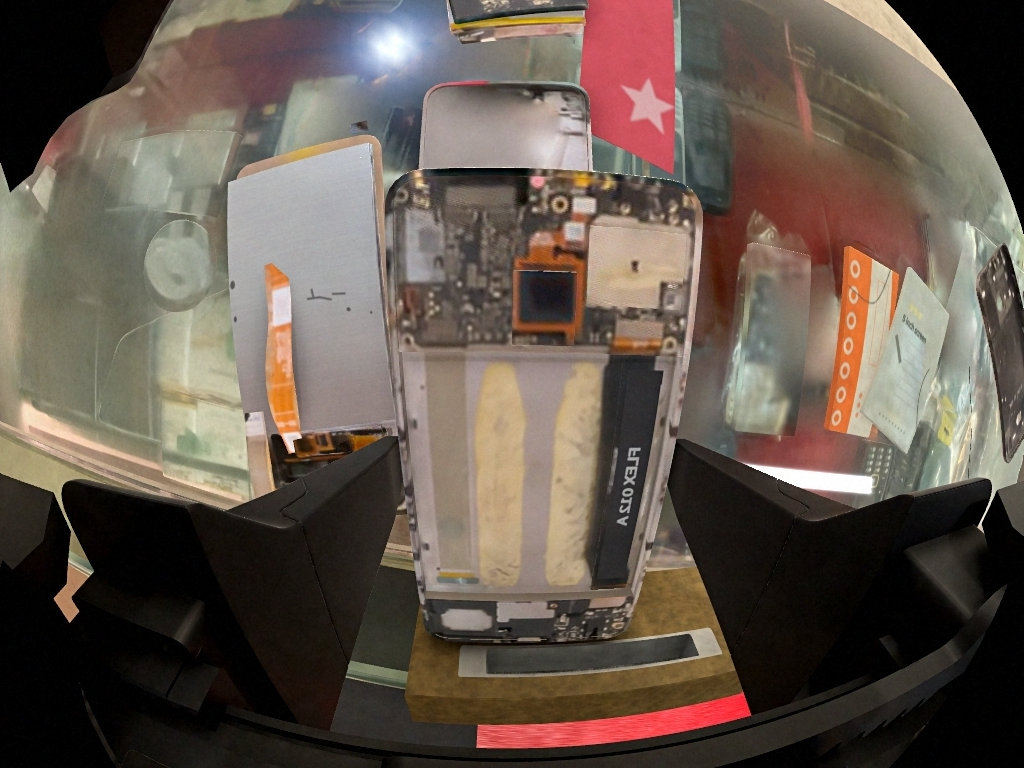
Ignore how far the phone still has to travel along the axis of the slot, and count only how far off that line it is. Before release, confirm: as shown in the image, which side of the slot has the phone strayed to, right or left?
Left
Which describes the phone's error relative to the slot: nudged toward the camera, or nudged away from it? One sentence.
It's nudged away from the camera.
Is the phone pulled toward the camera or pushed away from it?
pushed
